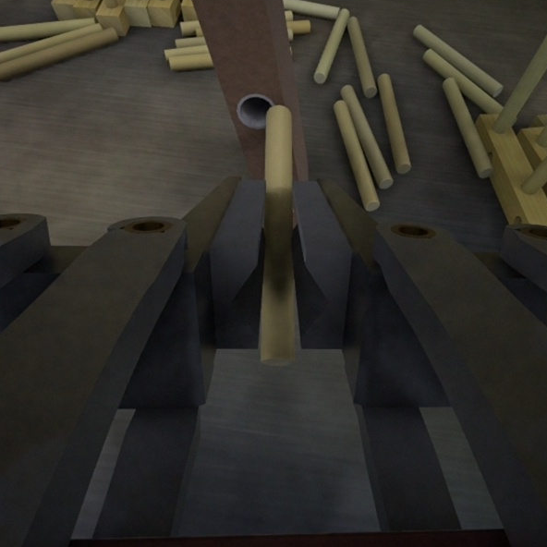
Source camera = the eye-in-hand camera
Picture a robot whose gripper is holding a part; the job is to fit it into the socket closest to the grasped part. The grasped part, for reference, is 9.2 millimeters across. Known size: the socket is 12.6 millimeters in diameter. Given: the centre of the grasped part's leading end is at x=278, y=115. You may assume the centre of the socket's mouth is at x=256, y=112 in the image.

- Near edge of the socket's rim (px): x=257, y=96
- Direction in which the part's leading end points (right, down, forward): [-0.01, -0.92, 0.40]
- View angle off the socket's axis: 37.4°
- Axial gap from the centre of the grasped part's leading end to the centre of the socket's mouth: 2.0 mm
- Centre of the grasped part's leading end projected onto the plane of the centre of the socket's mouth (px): x=278, y=111
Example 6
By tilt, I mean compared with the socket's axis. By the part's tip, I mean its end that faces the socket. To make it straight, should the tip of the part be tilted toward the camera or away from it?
The tip should be tilted 4.1° away from the camera.
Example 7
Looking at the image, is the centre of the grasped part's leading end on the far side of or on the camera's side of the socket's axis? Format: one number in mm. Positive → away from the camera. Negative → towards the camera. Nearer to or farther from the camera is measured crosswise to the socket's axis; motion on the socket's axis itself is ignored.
-1.0
